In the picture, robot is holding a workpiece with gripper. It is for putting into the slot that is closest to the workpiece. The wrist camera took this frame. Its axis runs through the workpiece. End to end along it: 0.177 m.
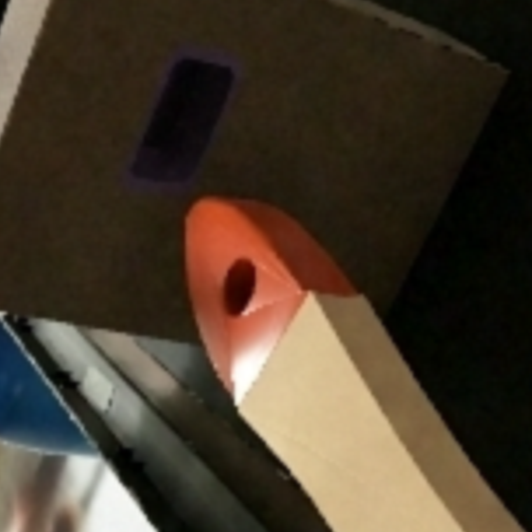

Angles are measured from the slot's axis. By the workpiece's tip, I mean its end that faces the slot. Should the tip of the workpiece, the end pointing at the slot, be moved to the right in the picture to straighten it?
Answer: Yes
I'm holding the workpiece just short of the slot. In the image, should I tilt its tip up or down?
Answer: Down
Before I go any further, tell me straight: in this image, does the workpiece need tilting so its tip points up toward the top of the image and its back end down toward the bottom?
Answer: No
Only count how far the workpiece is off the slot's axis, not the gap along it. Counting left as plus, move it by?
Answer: -1.6 mm
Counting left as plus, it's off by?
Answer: 1.6 mm
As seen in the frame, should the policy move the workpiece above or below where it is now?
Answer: Above
